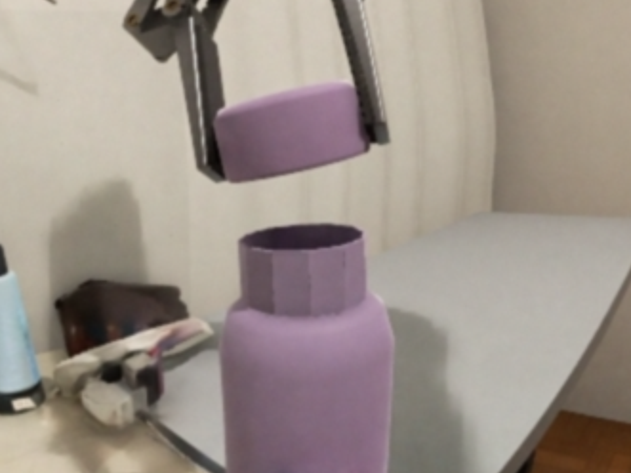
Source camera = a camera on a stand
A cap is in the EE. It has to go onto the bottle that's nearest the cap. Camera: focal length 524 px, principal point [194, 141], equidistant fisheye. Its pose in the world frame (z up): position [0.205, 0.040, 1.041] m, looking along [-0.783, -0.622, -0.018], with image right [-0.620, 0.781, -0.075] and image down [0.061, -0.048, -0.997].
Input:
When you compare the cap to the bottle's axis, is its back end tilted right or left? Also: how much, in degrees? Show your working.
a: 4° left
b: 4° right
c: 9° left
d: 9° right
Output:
Leading end at [299, 166]
20 mm back along its center line: [287, 114]
If it were straight, that would be at [295, 112]
The difference has a component of 8.3 px left
At about 2.65 px/mm, that's 8.3 / 2.65 = 3.1 mm
Its back end leans asin(3.1 / 20) = 9° that way, so its leading end points right
So: c
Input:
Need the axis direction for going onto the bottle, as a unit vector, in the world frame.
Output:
[0.00, 0.00, -1.00]
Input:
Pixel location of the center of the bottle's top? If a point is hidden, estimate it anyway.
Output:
[302, 236]
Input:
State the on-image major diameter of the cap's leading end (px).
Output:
148
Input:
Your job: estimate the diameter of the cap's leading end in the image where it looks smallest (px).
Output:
10
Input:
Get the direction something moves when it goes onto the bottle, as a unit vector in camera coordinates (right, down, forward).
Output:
[0.08, 1.00, 0.02]
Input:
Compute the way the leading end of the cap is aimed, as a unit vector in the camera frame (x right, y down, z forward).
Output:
[0.23, 0.97, -0.03]
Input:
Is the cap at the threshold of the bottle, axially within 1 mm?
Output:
no
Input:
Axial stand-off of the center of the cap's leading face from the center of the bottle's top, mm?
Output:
27.0 mm
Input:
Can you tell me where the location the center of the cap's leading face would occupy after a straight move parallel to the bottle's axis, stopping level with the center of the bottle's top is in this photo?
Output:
[303, 236]
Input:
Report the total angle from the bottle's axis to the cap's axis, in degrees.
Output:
9
